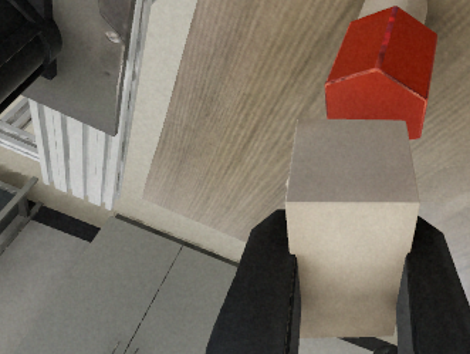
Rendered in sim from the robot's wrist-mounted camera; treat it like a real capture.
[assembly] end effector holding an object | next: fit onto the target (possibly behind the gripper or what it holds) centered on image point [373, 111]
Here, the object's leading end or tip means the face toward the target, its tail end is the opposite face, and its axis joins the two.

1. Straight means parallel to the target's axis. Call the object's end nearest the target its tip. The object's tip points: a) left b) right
a
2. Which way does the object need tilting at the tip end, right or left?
Right
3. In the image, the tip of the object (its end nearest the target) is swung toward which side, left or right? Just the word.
left
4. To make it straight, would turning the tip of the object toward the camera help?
Yes
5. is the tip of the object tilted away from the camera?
yes
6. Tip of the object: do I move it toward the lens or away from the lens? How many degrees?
Toward the lens, 13°
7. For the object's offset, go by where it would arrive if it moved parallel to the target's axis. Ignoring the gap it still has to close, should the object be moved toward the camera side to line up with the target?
No
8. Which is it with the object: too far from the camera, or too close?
Too close to the camera, 2.3 mm.
